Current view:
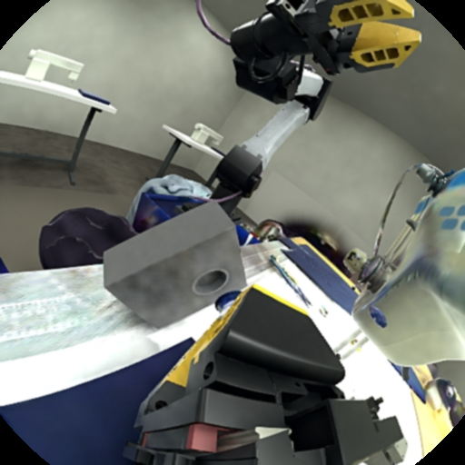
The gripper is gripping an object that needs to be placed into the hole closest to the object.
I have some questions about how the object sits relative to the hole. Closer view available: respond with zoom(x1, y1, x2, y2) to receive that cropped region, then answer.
zoom(170, 230, 270, 330)
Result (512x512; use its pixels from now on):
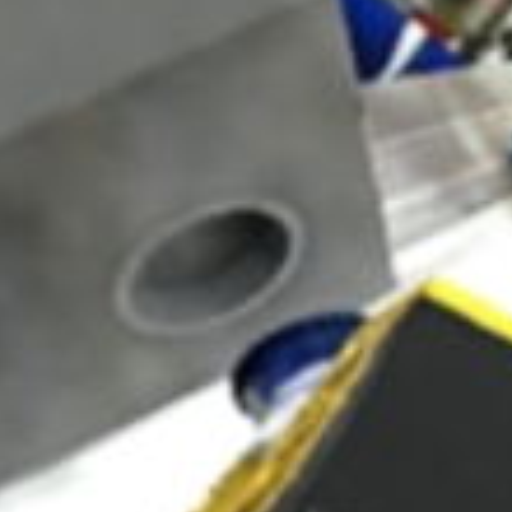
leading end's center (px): (313, 367)
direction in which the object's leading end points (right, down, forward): [-0.31, -0.56, 0.77]
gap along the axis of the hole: 19.3 mm

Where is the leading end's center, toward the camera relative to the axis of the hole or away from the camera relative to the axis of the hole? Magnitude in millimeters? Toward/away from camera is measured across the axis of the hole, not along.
away, 1.4 mm
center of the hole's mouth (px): (211, 270)

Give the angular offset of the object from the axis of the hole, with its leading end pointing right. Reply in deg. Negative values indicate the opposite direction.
7

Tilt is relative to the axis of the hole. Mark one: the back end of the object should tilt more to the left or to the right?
right
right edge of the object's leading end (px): (393, 333)
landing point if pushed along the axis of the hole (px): (251, 256)
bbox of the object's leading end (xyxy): [229, 311, 394, 417]
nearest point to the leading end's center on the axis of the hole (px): (271, 384)

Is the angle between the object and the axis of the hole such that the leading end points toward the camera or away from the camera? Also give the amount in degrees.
away, 7 degrees

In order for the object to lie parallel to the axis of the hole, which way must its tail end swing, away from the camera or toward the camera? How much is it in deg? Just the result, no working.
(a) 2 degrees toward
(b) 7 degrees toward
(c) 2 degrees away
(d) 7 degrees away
d
